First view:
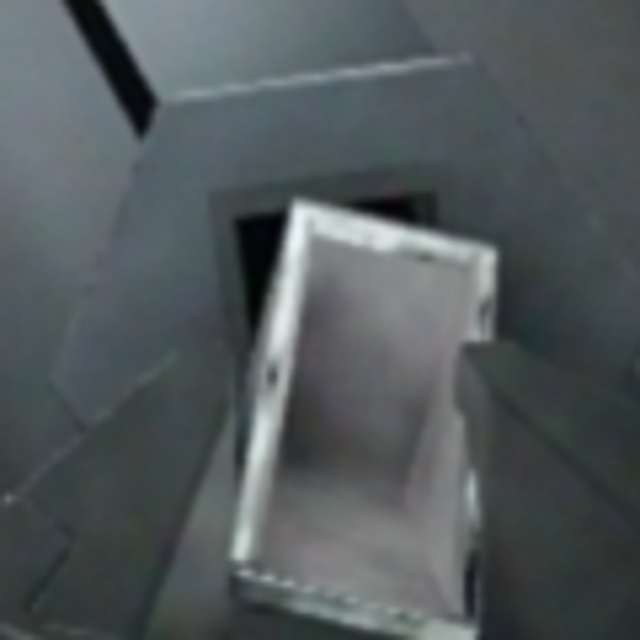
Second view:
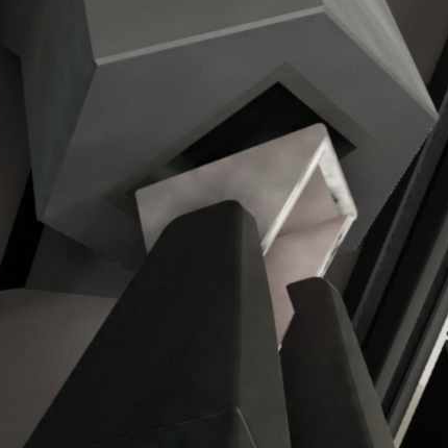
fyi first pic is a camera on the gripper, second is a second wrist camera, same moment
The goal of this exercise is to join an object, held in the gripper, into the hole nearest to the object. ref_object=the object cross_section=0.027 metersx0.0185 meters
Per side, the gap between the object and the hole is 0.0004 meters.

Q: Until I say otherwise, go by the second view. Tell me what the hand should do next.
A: Roll the object 21.5° counterclockwise, as seen from its back end. Then guide it straight in.
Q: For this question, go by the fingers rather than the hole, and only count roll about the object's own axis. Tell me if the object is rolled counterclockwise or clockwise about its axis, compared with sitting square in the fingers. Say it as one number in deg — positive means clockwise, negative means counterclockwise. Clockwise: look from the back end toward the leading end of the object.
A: +14.9
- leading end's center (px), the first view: (354, 361)
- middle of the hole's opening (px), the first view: (350, 347)
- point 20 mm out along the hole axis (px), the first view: (370, 398)
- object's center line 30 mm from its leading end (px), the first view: (394, 451)
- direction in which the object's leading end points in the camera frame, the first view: [0.03, -0.15, 0.99]
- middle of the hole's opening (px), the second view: (243, 170)
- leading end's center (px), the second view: (249, 196)
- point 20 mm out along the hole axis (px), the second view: (273, 277)
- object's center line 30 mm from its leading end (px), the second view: (300, 373)
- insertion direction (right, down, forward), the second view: [-0.27, -0.72, 0.64]
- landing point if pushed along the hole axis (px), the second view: (242, 170)
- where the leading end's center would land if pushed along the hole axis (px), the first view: (350, 349)
